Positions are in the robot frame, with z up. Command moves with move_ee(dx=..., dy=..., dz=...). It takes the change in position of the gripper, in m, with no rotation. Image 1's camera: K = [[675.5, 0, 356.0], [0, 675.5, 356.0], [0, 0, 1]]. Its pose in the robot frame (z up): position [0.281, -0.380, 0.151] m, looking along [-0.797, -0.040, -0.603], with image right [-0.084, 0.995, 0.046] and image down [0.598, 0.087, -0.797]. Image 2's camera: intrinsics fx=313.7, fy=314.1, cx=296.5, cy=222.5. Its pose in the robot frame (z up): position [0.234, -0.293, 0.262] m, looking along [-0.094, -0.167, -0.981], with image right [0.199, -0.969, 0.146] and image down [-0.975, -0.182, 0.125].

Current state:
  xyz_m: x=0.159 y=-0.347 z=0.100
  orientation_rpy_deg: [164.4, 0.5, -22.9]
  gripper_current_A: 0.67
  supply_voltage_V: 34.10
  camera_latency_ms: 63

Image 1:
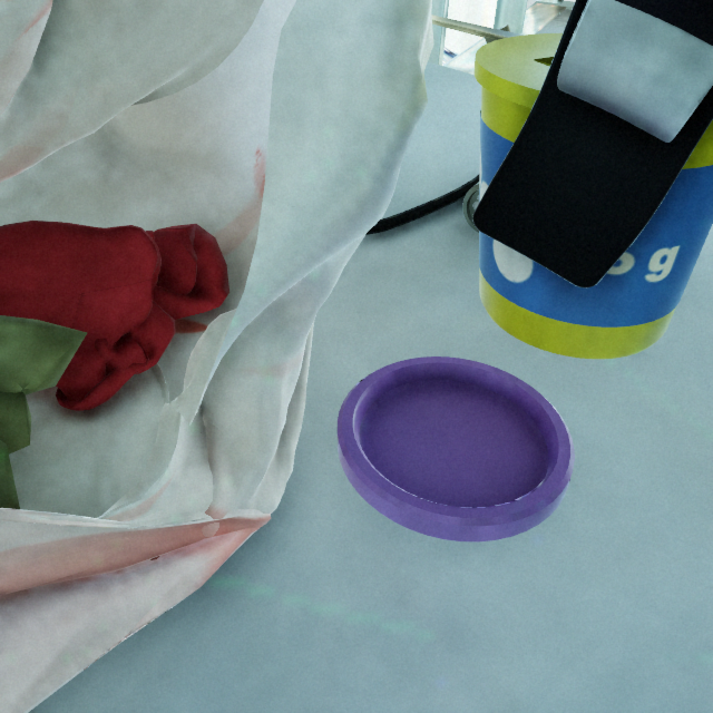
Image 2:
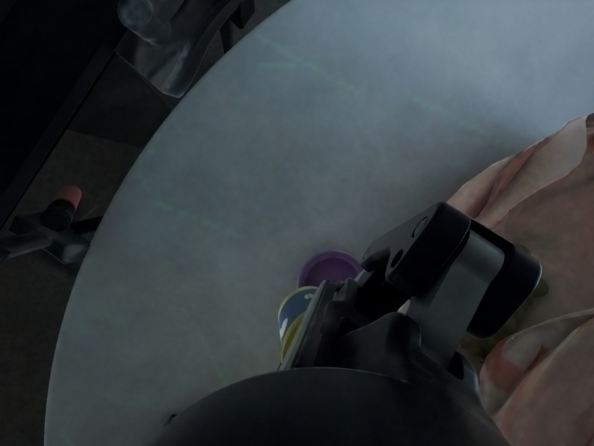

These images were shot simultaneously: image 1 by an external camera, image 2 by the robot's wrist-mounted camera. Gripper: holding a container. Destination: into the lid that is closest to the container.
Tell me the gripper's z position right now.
0.100
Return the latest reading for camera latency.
63 ms
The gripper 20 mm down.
move_ee(dx=0.000, dy=0.000, dz=-0.020)
